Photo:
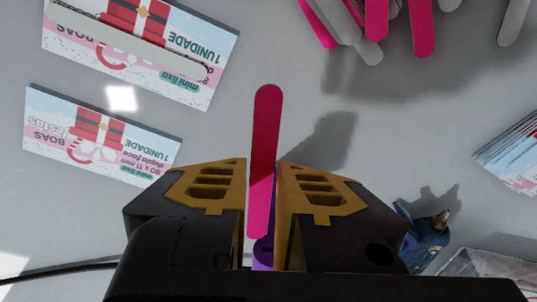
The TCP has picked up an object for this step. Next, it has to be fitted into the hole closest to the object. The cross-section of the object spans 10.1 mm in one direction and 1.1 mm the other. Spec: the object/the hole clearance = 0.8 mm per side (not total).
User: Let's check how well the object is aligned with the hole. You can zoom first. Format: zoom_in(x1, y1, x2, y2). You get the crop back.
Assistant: zoom_in(190, 180, 300, 290)
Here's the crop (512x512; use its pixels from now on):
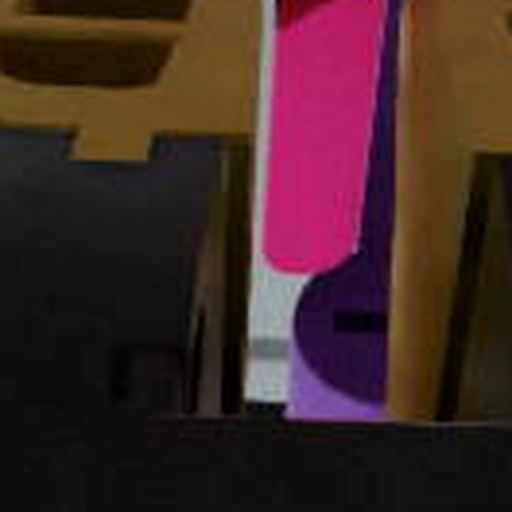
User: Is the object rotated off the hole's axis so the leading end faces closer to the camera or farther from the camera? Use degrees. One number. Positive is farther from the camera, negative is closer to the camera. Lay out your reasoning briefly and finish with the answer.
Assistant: If it were straight, the object would be seen about 37° from end-on
It's seen about 39° from end-on
Its rear end leans 39 - 37 = 2° farther from the camera, so its leading end points closer to the camera
Final answer: -2
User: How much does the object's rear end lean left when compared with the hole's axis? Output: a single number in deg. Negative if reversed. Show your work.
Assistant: Leading end at [306, 271]
30 mm back along its center line: [326, 60]
If it were straight, that would be at [322, 67]
The difference has a component of 3.0 px right
At about 10.75 px/mm, that's 3.0 / 10.75 = 0.3 mm
Its rear end leans asin(0.3 / 30) = 1° that way, so its leading end points left
Final answer: -1
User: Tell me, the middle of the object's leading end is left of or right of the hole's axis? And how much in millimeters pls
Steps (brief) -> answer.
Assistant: Leading end at [306, 271], hole at [386, 323]
Gap along the axis ≈ 12.6 mm
Pushed straight in, it lands at [301, 344]
Its miss has a component of 83.1 px left
Scale that way ≈ 9.06 px/mm
Offset = 83.1 / 9.06 = 9.2 mm
Final answer: left, 9.2 mm
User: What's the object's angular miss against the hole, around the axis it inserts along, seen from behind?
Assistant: 12 degrees counterclockwise
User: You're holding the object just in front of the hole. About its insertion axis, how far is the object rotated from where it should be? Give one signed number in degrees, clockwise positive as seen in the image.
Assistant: -12°
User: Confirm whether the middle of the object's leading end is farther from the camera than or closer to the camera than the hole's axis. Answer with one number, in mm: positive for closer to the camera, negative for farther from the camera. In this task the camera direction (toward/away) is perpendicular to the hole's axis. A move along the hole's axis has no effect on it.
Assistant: 3.9
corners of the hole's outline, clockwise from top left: [334, 310], [439, 315], [439, 336], [333, 331]
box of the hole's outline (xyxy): [333, 310, 439, 336]
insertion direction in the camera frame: [-0.07, 0.78, 0.62]
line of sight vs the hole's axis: 36 degrees
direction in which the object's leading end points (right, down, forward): [-0.08, 0.80, 0.59]
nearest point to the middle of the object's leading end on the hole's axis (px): [396, 250]
